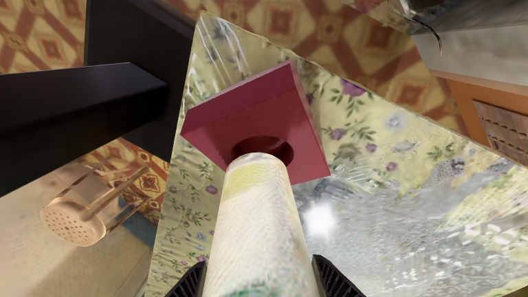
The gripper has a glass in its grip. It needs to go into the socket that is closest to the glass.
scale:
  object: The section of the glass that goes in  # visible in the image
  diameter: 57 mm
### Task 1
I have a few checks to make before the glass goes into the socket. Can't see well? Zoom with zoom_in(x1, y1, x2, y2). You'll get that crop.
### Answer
zoom_in(160, 47, 410, 297)
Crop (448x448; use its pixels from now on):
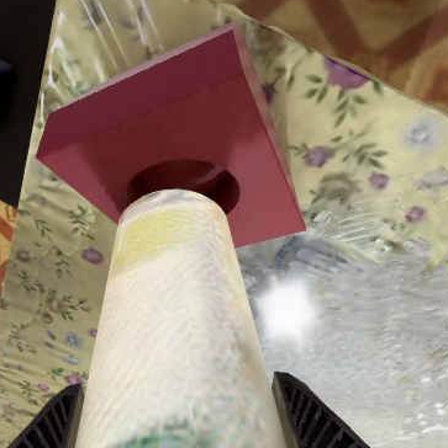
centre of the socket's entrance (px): [182, 198]
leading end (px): [173, 226]
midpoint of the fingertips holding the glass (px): [178, 379]
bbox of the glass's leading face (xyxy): [120, 187, 224, 257]
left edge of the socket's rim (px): [125, 200]
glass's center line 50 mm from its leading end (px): [176, 318]
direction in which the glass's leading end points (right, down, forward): [-0.05, -0.65, 0.76]
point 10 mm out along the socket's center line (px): [183, 214]
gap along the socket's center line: 9.2 mm
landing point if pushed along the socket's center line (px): [172, 211]
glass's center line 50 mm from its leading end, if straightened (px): [175, 327]

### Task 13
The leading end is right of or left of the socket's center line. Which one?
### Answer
left

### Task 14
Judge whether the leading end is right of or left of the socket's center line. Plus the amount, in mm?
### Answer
left, 5.4 mm

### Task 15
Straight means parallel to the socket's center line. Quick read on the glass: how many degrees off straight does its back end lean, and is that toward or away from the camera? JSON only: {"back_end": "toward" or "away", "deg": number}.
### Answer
{"back_end": "toward", "deg": 10}

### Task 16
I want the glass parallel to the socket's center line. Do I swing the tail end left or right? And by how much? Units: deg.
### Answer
left, 1 degree

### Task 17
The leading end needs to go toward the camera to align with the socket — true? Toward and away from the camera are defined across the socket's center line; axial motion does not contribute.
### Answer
yes

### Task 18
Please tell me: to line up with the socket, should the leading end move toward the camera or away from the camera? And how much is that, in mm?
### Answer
toward, 11.6 mm
